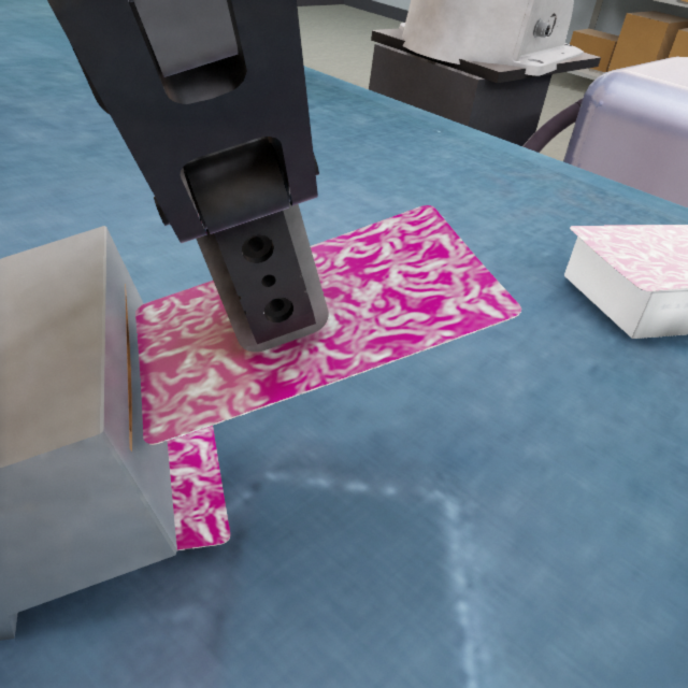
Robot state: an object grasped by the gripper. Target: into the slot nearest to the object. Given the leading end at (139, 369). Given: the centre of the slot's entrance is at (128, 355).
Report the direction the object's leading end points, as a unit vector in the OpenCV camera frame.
[-0.94, 0.34, -0.08]
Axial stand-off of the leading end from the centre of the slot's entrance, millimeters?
3 mm
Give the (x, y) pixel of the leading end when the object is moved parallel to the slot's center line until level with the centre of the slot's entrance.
(129, 372)
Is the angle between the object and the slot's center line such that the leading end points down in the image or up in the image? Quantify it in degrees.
down, 1°
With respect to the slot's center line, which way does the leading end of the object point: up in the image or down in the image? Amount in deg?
down, 1°
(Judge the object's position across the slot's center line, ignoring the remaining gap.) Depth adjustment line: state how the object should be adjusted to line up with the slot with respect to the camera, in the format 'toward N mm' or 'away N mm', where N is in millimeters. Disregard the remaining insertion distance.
away 6 mm
